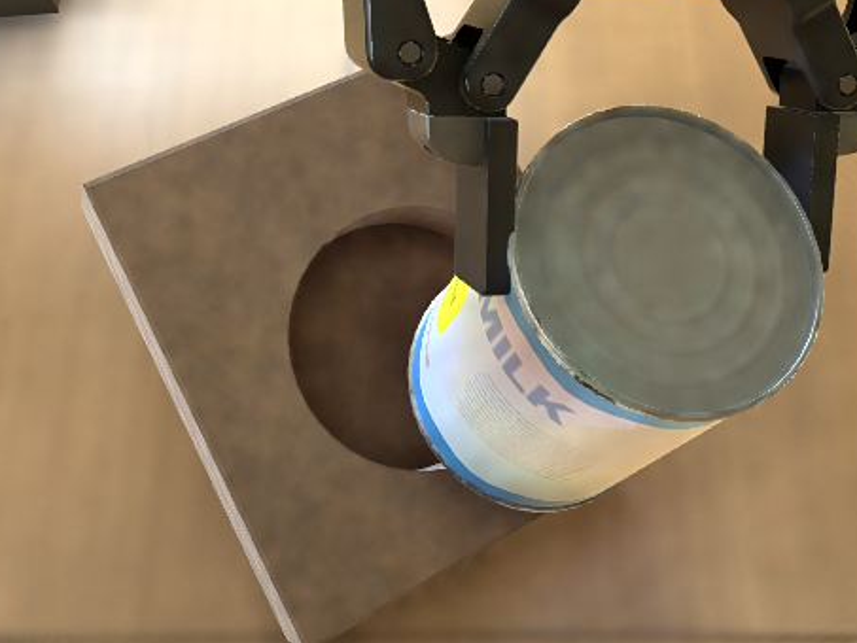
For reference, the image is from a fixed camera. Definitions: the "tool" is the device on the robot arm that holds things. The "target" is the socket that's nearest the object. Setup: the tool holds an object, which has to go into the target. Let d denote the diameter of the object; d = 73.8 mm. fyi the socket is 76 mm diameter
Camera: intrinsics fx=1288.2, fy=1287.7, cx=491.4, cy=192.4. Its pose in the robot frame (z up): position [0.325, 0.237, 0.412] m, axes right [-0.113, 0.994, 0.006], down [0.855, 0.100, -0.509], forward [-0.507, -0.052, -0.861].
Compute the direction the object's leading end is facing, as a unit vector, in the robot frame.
[-0.06, -0.27, -0.96]

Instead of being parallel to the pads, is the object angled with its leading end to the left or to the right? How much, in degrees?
0°

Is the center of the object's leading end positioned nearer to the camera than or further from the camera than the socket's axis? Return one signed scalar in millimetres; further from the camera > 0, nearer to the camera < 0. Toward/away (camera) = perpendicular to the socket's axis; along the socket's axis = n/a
25.9

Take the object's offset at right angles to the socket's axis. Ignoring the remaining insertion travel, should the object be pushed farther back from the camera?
No.

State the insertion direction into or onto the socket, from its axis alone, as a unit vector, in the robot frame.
[-0.26, -0.33, -0.91]

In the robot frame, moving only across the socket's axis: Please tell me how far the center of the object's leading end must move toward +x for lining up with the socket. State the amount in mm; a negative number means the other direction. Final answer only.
-6.2

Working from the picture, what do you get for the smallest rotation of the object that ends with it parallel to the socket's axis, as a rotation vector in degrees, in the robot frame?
[-4, 11, -3]

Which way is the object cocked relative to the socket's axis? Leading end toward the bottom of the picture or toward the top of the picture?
down

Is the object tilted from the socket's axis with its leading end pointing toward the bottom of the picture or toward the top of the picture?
down
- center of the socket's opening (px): [420, 335]
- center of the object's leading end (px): [533, 382]
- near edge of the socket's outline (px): [293, 373]
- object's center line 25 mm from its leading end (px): [561, 356]
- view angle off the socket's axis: 16°
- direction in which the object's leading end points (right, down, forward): [-0.27, 0.41, 0.87]
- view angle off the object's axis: 24°
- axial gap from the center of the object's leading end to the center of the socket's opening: 7.9 mm
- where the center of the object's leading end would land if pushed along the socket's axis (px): [524, 384]
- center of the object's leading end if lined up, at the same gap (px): [427, 332]
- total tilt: 12°
